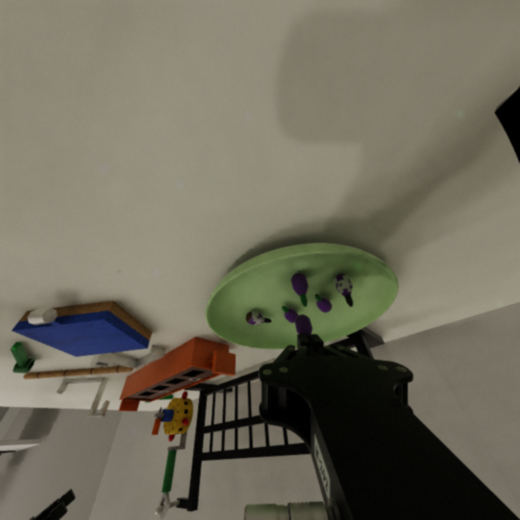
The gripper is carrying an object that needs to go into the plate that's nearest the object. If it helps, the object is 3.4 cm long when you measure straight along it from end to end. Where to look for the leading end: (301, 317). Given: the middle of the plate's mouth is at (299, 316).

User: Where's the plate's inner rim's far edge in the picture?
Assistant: (306, 346)

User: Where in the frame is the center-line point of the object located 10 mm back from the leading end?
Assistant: (303, 326)

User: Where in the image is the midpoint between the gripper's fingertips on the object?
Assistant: (306, 343)

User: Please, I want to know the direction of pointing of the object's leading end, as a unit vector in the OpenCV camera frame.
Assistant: [-0.05, -0.65, 0.76]

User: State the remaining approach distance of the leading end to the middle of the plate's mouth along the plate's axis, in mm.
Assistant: 6.4 mm

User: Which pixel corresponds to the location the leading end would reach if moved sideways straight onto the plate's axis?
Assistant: (300, 322)
